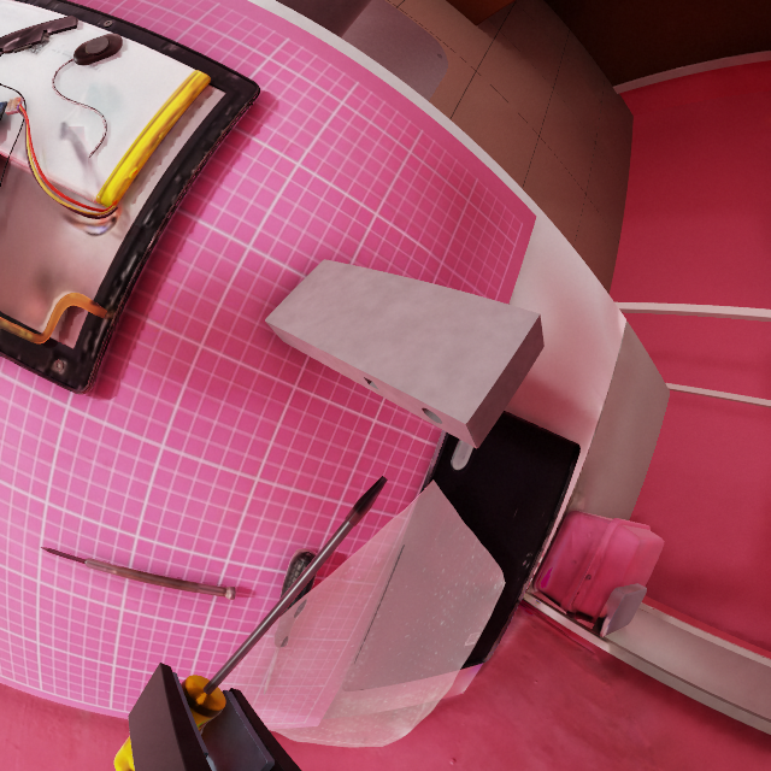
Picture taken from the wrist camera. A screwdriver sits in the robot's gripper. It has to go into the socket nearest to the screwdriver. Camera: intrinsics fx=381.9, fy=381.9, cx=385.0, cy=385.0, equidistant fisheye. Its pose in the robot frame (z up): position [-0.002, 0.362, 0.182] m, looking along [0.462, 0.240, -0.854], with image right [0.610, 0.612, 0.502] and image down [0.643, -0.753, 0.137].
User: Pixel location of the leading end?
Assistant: (385, 477)
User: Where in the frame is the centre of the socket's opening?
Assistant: (432, 415)
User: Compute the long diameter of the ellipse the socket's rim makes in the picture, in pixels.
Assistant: 25 px
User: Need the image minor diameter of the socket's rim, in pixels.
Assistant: 6 px
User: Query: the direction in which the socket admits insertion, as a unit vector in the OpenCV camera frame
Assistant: [0.61, -0.75, 0.24]
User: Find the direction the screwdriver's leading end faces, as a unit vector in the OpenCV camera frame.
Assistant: [0.60, -0.76, 0.23]
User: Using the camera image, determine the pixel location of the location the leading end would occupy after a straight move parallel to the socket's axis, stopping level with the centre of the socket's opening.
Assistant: (430, 417)
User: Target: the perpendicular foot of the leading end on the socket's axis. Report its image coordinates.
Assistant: (385, 477)
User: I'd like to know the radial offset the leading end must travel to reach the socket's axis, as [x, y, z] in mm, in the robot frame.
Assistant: [-1.7, 0.0, 2.2]
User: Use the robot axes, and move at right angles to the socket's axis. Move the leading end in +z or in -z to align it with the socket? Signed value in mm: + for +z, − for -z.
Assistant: +2.2
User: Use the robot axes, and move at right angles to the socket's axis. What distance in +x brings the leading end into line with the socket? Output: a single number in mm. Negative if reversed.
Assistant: -1.7
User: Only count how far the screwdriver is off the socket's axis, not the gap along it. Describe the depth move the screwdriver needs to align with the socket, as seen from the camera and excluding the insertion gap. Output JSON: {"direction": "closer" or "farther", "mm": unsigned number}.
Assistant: {"direction": "closer", "mm": 2.8}
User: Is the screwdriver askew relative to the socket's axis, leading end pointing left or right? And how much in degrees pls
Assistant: left, 1 deg
